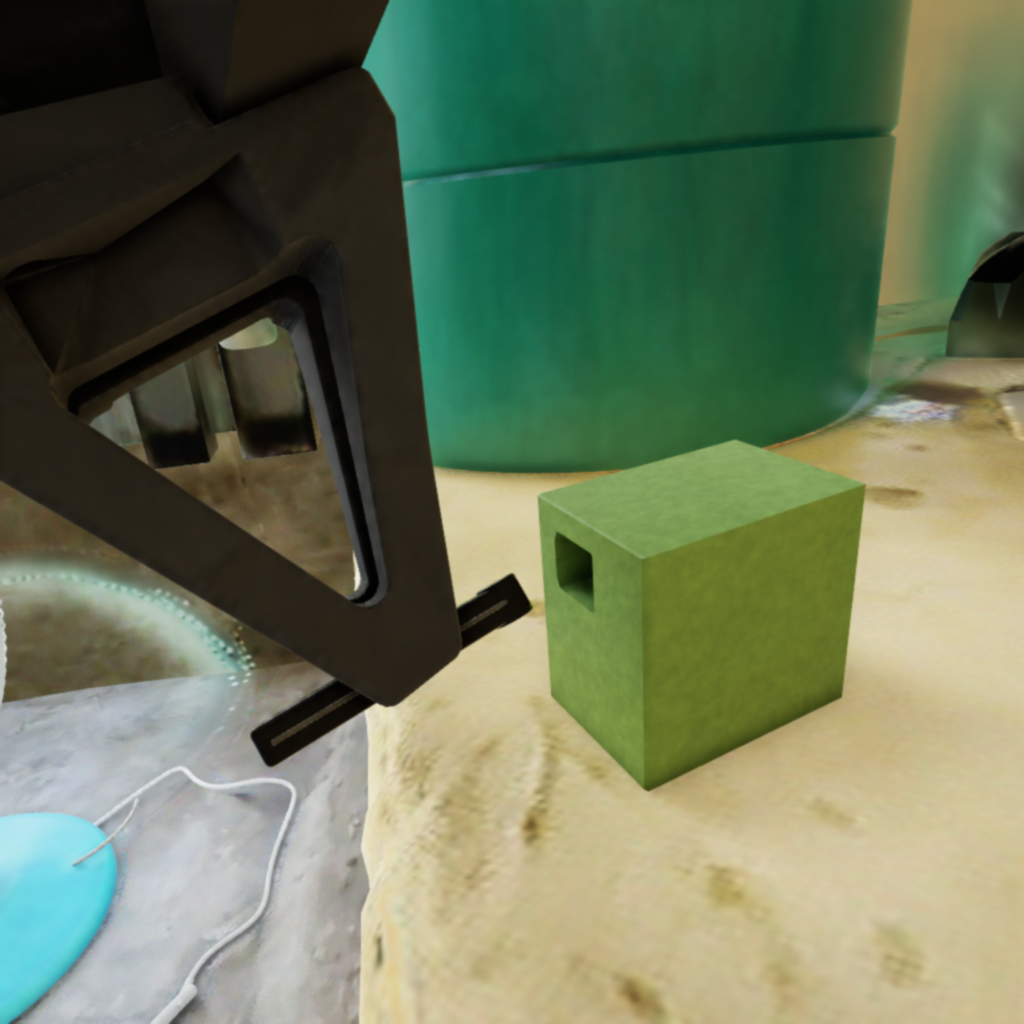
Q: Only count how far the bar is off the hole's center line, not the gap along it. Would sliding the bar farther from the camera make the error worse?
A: No

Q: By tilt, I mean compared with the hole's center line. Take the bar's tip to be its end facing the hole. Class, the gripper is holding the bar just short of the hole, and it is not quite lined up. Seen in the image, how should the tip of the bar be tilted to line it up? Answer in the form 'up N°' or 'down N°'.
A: down 12°

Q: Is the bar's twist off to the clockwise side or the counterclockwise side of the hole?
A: counterclockwise

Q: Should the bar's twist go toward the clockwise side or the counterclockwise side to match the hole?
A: clockwise

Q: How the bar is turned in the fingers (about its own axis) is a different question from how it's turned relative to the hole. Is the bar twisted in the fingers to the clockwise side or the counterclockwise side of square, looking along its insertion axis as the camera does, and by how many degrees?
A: the counterclockwise side, 12 degrees
